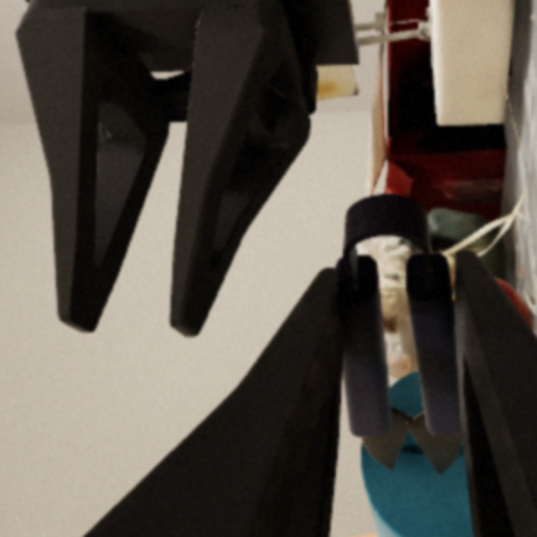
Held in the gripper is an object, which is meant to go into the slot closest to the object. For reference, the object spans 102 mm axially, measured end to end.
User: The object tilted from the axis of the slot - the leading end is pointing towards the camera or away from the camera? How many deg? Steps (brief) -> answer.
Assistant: If it were straight, the object would be seen about 18° from end-on
It's seen about 17° from end-on
Its back end leans 18 - 17 = 1° towards the camera, so its leading end points away from the camera
=> 1 degree away
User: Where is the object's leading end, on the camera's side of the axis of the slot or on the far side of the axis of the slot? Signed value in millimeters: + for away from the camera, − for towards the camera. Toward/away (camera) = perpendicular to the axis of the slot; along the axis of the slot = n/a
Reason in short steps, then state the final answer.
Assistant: Leading end at (415, 473), slot at (442, 449)
Gap along the axis ≈ 3.0 mm
Pushed straight in, it lands at (416, 477)
Its miss has a component of 25.7 px towards the camera
Scale that way ≈ 4.76 px/mm
Offset = 25.7 / 4.76 = 5.4 mm
=> -5.4
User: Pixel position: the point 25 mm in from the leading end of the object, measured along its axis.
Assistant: (410, 431)
